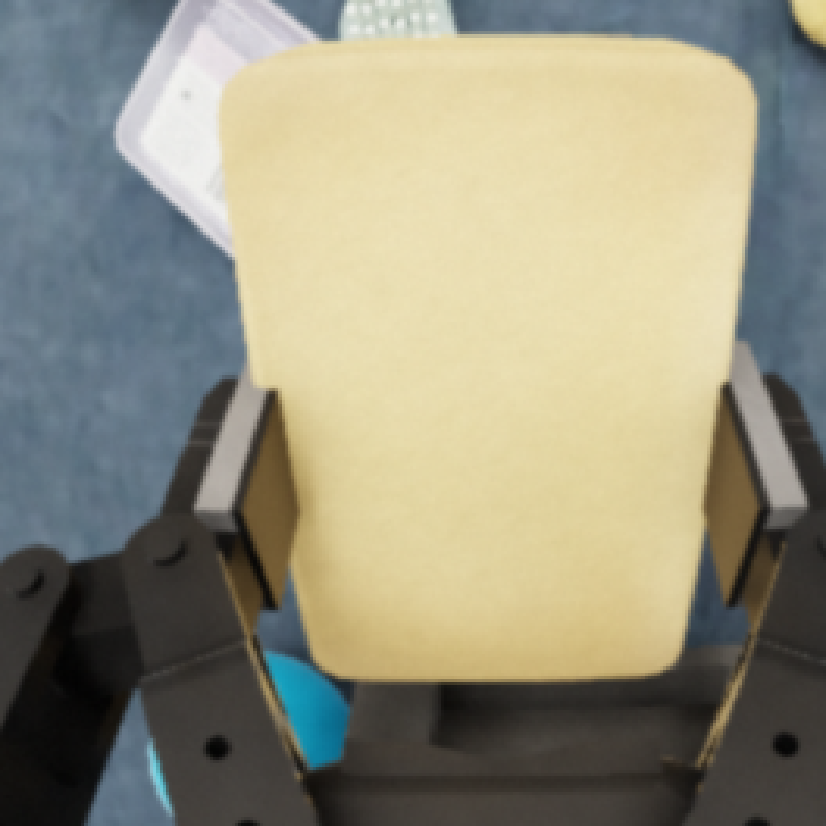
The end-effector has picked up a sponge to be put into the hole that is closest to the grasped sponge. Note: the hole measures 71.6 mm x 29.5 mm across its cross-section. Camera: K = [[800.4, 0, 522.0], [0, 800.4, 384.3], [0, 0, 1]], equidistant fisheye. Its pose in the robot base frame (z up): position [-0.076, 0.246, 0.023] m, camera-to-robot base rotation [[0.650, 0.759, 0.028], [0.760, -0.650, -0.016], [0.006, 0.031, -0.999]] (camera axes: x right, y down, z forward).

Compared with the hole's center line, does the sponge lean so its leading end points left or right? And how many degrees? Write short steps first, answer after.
Leading end at (496,633)
50 mm back along its center line: (492,423)
If it were straight, that would be at (491,414)
The difference has a component of 2.1 px right
At about 5.99 px/mm, that's 2.1 / 5.99 = 0.4 mm
Its rear end leans asin(0.4 / 50) = 0° that way
So: 0°
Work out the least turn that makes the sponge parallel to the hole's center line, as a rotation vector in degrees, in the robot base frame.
[-2, -2, 0]
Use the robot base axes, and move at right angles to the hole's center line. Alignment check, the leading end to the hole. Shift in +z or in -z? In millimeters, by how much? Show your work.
Move right ≈ 20.3 mm, along [0.66, 0.75, 0.04]
Move away from the camera ≈ 1.9 mm, along [-0.28, 0.30, -0.91]
z: 20.3 × 0.04 + 1.9 × -0.91 = -0.9 mm
So: 0.9 mm -z
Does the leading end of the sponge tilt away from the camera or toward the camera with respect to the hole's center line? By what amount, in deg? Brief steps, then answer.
Leading end at (496,633)
50 mm back along its center line: (492,423)
If it were straight, that would be at (491,414)
The difference has a component of 7.9 px toward the camera
At about 2.86 px/mm, that's 7.9 / 2.86 = 2.8 mm
Its rear end leans asin(2.8 / 50) = 3° that way, so its leading end points away from the camera
So: 3° away
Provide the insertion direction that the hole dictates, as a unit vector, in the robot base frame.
[0.70, -0.59, -0.40]
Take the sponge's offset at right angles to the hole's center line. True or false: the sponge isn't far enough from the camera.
True
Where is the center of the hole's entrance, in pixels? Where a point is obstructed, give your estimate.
(589,717)
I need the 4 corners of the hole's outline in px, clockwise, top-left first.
(435,671), (730,664), (757,756), (425,769)
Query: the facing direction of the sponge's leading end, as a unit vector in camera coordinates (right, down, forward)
[0.00, 0.88, 0.48]
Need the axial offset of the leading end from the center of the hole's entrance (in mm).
27.7
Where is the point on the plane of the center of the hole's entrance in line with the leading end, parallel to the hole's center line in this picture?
(499,721)
